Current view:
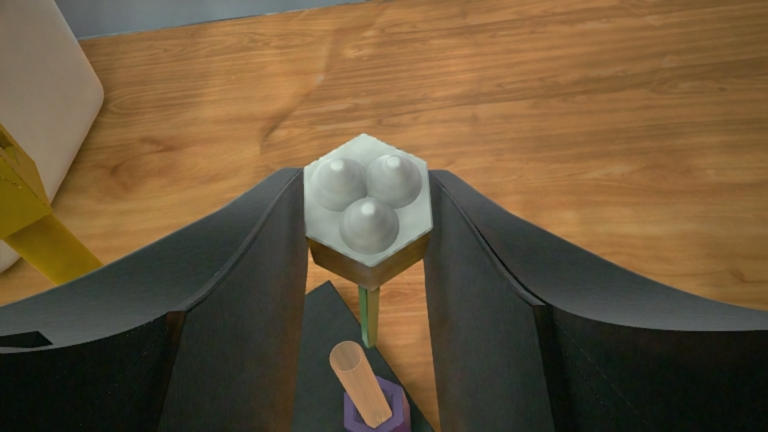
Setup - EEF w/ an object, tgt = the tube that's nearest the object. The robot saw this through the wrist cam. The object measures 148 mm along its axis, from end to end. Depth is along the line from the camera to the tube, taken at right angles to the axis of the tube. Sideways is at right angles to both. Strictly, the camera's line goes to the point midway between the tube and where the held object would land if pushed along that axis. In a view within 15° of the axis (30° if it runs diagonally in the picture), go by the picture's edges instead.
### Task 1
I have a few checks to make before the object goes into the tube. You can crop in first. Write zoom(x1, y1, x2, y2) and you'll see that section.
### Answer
zoom(310, 250, 460, 400)
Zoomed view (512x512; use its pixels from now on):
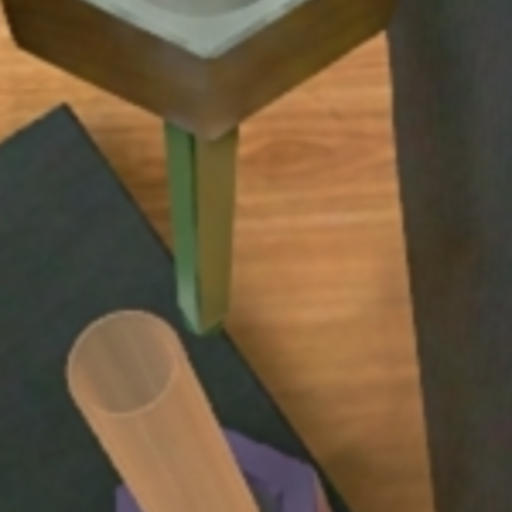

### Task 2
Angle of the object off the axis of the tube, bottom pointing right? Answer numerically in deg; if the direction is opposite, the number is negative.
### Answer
-3

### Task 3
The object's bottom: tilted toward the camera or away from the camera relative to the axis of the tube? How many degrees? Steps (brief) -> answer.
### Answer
If it were straight, the object would be seen about 27° from end-on
It's seen about 9° from end-on
Its tail end leans 27 - 9 = 18° toward the camera, so its bottom points away from the camera
Answer: 18° away
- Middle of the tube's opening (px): (124, 364)
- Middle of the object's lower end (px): (204, 316)
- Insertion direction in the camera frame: [0.17, 0.58, 0.80]
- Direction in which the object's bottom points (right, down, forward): [-0.02, 0.35, 0.94]
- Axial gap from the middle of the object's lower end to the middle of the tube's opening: 1.1 mm
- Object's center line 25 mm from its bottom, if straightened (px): (157, 208)
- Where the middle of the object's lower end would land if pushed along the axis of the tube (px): (206, 321)
